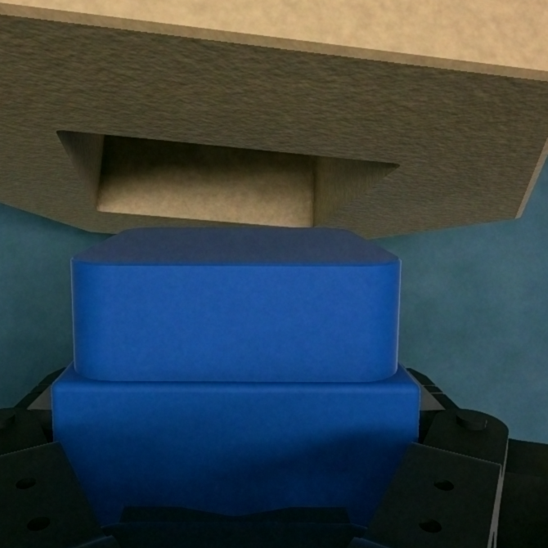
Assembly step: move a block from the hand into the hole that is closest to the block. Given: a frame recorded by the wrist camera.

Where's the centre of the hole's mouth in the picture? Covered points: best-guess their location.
(217, 192)

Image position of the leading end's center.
(236, 240)

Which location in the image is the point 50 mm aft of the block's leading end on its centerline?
(235, 455)

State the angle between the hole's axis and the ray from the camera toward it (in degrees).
74.6°

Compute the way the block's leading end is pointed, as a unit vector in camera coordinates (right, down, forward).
[0.00, -0.99, -0.12]

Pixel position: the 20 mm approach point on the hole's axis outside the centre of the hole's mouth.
(212, 273)

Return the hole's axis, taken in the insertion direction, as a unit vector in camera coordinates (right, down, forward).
[0.06, -0.98, 0.19]

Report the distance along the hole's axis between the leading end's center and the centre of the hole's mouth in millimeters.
13.8 mm

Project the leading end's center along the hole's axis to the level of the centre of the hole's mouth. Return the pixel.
(239, 180)

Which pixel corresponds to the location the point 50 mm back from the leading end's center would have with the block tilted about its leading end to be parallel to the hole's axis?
(222, 483)

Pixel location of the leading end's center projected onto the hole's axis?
(214, 247)

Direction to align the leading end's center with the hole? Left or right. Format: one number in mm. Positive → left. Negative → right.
+4.9

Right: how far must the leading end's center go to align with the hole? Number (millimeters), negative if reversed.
-4.9

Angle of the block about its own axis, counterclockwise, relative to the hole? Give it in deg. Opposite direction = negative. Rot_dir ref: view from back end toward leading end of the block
+7.7

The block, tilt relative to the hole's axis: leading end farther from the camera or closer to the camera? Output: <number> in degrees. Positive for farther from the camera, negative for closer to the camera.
-17.7

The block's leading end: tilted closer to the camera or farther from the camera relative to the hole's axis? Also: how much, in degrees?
closer, 17.7°

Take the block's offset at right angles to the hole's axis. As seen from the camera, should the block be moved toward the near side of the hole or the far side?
far

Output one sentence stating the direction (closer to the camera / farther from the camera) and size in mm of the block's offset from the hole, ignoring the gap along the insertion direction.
The block is 11.2 mm closer to the camera.
